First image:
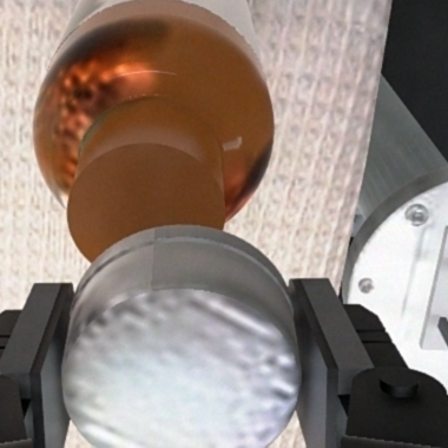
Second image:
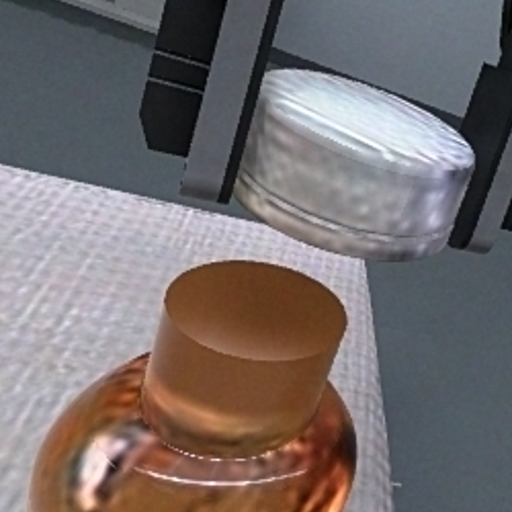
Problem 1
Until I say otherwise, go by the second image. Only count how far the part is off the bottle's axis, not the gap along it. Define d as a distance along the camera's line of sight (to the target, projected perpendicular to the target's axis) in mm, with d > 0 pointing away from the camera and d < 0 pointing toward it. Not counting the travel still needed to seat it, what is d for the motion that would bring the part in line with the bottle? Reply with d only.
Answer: 4

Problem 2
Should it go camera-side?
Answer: No.

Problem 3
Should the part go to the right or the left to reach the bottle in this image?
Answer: The left

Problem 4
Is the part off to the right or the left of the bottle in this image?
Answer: The right
